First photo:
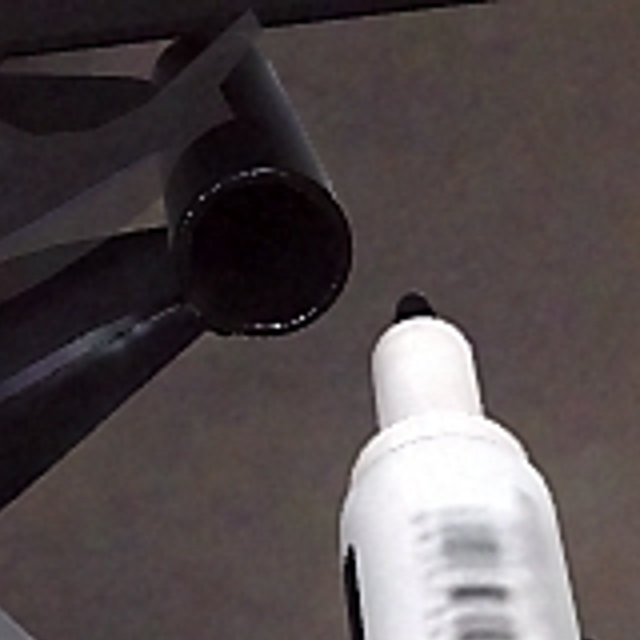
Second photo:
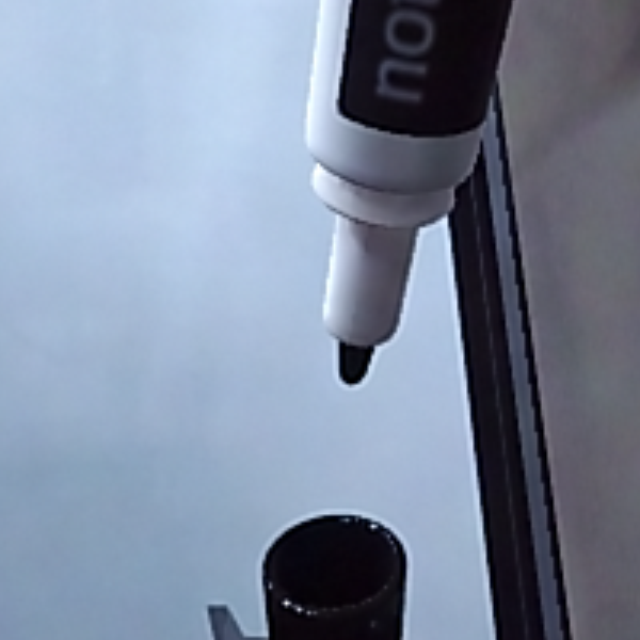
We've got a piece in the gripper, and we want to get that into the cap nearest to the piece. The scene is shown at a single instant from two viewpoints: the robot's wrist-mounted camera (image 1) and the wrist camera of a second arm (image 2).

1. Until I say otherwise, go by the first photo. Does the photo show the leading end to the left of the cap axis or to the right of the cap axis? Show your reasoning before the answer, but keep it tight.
Leading end at [412, 298], cap at [264, 255]
Gap along the axis ≈ 14.6 mm
Pushed straight in, it lands at [380, 223]
Its miss has a component of 120.0 px to the right
Scale that way ≈ 12.57 px/mm
Offset = 120.0 / 12.57 = 9.5 mm
Final answer: right

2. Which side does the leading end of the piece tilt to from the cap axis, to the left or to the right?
right

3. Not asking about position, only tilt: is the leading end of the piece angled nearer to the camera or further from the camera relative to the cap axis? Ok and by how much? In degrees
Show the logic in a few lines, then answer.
If it were straight, the piece would be seen about 26° from end-on
It's seen about 34° from end-on
Its tail end leans 34 - 26 = 8° further from the camera, so its leading end points nearer to the camera
Final answer: nearer, 8°
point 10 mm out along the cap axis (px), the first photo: [281, 307]
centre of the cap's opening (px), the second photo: [335, 560]
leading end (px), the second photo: [350, 382]
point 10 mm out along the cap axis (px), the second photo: [334, 479]
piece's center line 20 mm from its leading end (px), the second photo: [379, 215]
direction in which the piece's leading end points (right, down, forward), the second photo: [-0.19, 0.83, 0.53]
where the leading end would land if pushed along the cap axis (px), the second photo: [350, 497]

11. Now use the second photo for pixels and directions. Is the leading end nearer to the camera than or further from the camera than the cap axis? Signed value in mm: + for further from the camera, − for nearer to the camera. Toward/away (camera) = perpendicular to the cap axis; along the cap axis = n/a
9.5

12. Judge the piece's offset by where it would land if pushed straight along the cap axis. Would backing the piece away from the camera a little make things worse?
Yes

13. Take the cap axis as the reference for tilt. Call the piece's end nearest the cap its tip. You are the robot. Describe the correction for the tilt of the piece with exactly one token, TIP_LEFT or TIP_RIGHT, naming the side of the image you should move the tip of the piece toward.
TIP_RIGHT

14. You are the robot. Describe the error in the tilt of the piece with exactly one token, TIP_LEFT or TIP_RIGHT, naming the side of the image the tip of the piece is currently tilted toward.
TIP_LEFT
